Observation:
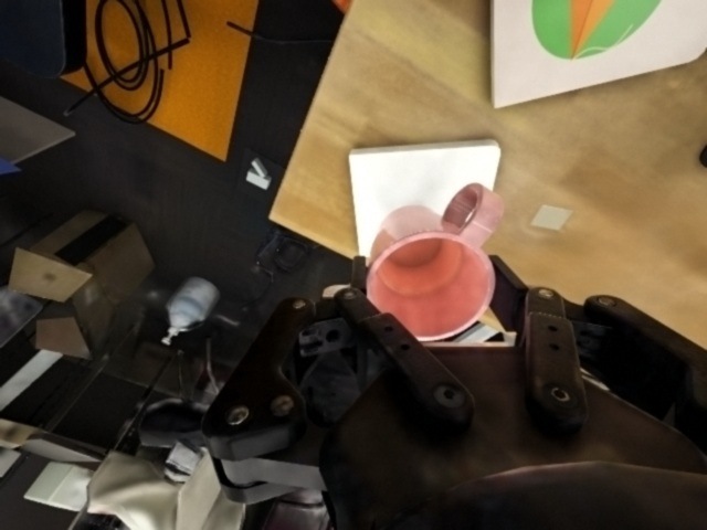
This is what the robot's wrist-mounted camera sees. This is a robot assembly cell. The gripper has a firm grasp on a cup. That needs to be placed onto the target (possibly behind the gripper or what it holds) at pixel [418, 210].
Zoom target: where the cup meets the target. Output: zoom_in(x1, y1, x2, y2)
zoom_in(290, 100, 580, 390)
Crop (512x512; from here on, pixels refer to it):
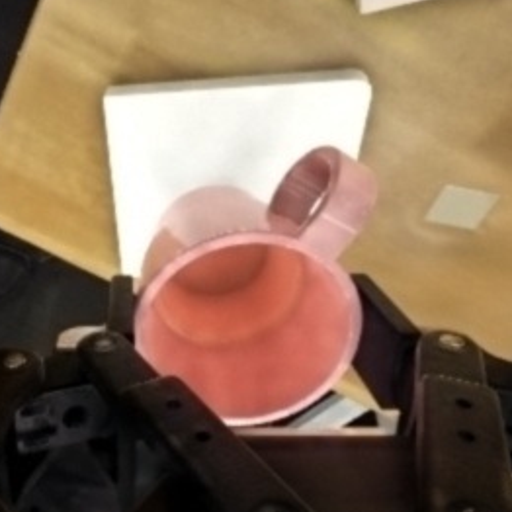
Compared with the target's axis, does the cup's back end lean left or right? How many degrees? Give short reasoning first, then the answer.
Leading end at (213, 244)
50 mm back along its center line: (235, 310)
If it were straight, that would be at (208, 343)
The difference has a component of 25.7 px right
At about 3.35 px/mm, that's 25.7 / 3.35 = 7.7 mm
Its back end leans asin(7.7 / 50) = 9° that way, so its leading end points left
So: 9 deg right
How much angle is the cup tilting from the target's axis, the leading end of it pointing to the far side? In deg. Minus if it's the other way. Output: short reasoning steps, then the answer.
Leading end at (213, 244)
50 mm back along its center line: (235, 310)
If it were straight, that would be at (208, 343)
The difference has a component of 29.0 px to the near side
At about 2.26 px/mm, that's 29.0 / 2.26 = 12.8 mm
Its back end leans asin(12.8 / 50) = 15° that way, so its leading end points to the far side
So: 15
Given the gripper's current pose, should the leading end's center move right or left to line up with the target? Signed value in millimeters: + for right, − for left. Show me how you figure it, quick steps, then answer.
Leading end at (213, 244), target at (226, 195)
Gap along the axis ≈ 31.6 mm
Pushed straight on, it lands at (215, 197)
Its miss has a component of 10.5 px left
Scale that way ≈ 2.44 px/mm
Offset = 10.5 / 2.44 = 4.3 mm
So: 4.3
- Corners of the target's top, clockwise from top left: (97, 92), (375, 79), (334, 281), (122, 276)
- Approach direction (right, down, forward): [0.16, -0.68, 0.72]
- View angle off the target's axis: 33 deg
